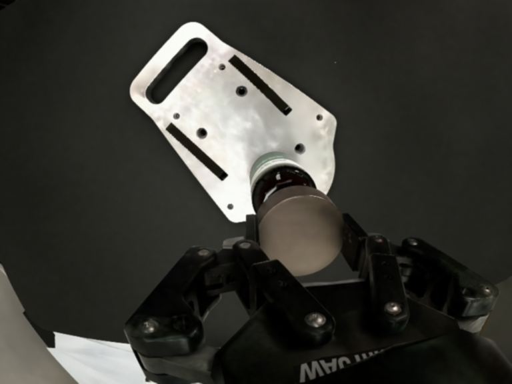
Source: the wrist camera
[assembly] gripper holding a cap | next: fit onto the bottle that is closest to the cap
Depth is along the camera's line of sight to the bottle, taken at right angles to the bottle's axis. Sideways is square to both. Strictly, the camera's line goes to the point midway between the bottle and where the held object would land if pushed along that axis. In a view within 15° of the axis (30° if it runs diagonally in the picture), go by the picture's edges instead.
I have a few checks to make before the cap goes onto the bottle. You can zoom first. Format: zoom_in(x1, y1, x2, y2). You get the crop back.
zoom_in(200, 160, 360, 320)
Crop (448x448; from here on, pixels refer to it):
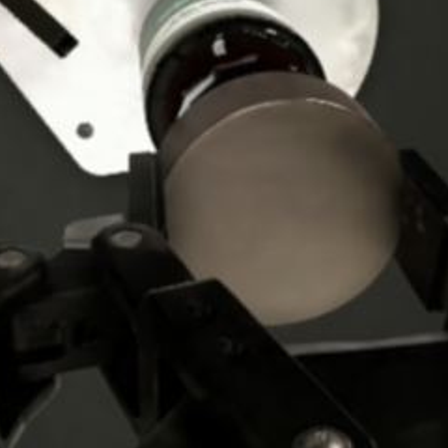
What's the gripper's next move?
Shift the cap 0.1 cm right and 1.1 cm to the far side. Then push it straight on.
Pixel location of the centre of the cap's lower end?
(271, 184)
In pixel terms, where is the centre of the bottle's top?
(252, 137)
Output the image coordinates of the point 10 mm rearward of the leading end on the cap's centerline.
(278, 204)
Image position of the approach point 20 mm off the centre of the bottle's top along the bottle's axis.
(264, 163)
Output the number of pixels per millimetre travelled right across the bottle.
3.3
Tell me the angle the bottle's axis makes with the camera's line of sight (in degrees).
24 deg
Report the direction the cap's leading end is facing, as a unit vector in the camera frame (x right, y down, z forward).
[-0.02, -0.33, 0.94]
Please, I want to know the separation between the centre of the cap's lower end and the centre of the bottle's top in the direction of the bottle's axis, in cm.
5.5 cm
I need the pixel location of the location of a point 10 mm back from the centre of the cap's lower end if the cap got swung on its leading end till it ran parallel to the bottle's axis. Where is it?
(279, 203)
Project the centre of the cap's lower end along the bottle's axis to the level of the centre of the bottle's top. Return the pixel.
(236, 106)
